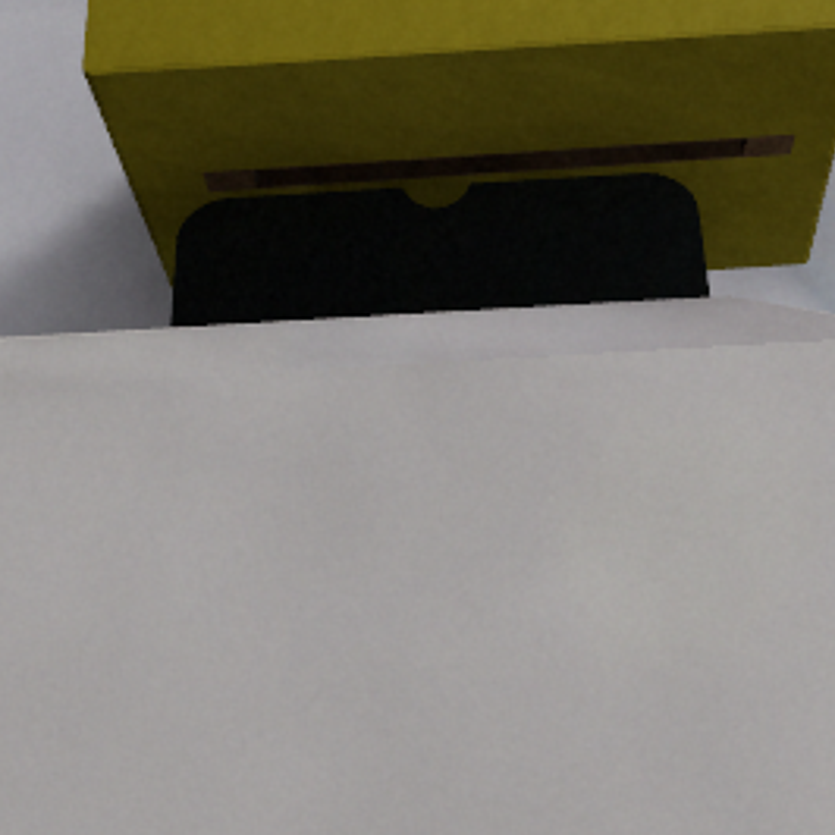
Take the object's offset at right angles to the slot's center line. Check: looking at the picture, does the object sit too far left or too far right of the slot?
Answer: Too far left

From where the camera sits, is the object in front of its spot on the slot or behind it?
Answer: in front

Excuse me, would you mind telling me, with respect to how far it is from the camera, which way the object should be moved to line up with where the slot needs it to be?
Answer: Farther from the camera
